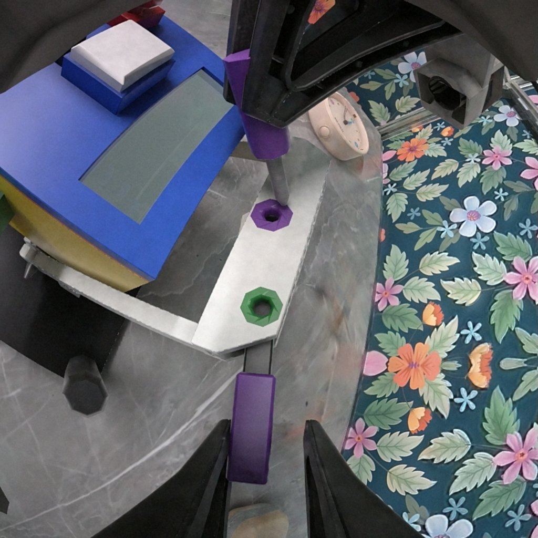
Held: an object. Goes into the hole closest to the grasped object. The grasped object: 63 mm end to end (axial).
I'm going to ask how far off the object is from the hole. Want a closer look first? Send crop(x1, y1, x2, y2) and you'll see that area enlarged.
crop(240, 130, 340, 230)
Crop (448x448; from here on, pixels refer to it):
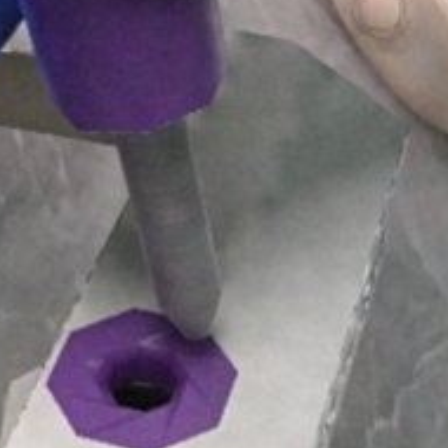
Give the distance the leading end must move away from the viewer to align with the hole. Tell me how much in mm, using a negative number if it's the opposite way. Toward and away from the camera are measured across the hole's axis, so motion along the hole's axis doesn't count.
-2.4
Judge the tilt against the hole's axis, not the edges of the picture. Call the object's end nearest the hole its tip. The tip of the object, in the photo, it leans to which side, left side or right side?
right
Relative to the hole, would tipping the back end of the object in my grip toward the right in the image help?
Yes
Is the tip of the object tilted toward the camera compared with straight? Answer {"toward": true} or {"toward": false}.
{"toward": true}
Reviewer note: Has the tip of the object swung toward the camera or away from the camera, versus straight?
The tip has swung 2° toward the camera.
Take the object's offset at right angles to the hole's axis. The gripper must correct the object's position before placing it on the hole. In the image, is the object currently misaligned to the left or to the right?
To the right
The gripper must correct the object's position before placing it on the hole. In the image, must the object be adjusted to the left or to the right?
To the left
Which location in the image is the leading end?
[197, 331]
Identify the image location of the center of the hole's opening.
[142, 377]
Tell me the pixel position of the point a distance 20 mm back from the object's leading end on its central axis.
[159, 165]
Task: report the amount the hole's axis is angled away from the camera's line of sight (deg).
40
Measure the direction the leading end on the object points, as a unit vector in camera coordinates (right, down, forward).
[0.20, 0.50, 0.84]
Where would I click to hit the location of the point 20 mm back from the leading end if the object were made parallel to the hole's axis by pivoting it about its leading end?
[204, 169]
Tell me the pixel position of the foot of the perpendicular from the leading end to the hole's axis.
[141, 349]
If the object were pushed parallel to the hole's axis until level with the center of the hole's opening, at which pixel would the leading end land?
[196, 359]
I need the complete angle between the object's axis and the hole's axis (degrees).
11
